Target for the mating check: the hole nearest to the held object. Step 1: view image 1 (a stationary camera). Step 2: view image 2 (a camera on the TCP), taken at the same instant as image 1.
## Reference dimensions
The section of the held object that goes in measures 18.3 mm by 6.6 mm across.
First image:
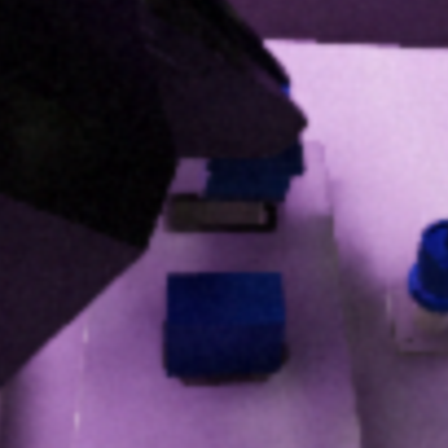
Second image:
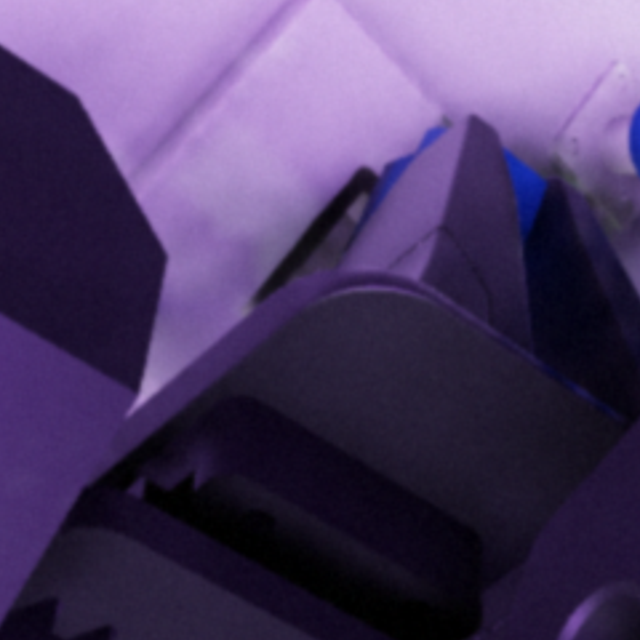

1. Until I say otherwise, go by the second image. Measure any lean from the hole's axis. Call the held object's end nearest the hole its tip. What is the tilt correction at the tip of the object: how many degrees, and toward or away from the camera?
4° away from the camera
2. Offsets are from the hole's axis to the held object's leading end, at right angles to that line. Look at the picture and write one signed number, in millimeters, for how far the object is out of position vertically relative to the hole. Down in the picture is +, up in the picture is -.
-4 mm
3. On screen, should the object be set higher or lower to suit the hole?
lower
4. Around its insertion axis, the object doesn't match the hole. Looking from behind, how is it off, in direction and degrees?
Counter-clockwise by 9°
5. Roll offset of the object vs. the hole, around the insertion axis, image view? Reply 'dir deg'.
ccw 9
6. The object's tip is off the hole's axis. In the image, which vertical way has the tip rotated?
Down
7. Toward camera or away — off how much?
2 mm away from the camera.
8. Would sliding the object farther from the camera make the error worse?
Yes
